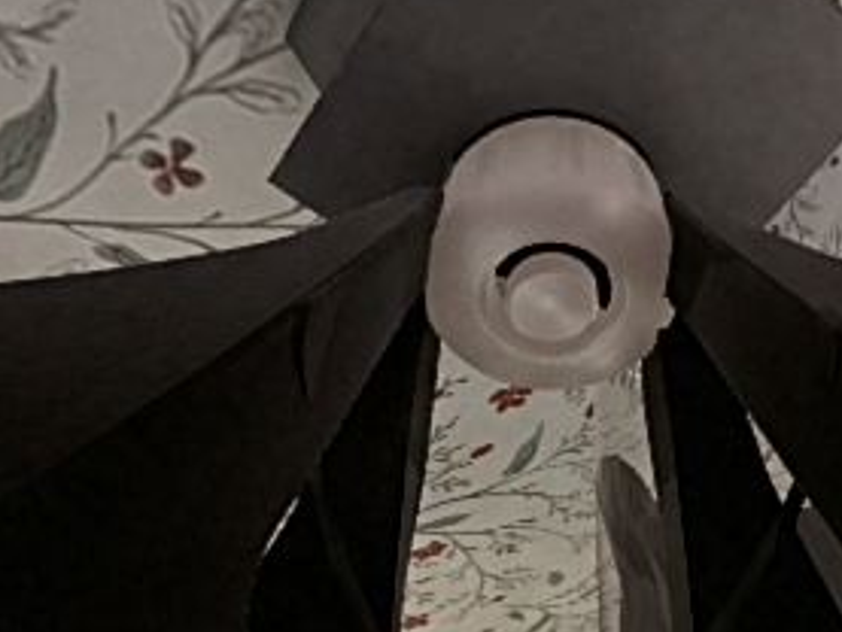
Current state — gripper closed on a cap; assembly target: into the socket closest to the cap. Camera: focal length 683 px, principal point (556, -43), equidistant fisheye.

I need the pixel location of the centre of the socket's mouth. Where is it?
(550, 205)

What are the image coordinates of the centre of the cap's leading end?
(551, 220)

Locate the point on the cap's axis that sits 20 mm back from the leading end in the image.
(551, 303)

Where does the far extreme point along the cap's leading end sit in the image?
(552, 310)

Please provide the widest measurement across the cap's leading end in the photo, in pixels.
220 px

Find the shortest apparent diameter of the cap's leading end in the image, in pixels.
193 px

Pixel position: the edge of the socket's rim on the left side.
(441, 204)

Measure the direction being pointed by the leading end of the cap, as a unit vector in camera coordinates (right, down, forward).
[-0.01, -0.06, 1.00]

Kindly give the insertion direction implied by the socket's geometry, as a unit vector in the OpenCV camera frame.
[-0.02, -0.24, 0.97]

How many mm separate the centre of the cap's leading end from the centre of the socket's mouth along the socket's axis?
3.2 mm

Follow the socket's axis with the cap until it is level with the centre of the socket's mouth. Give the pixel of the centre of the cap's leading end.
(551, 205)

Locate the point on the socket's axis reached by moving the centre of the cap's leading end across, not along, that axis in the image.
(550, 219)

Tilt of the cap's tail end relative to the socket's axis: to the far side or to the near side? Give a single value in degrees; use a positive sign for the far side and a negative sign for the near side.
-10

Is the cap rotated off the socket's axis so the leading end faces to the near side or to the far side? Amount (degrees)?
Far side, 10°

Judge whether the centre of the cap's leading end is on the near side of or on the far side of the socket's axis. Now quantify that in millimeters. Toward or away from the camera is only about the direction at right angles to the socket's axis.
Far side, 0.1 mm
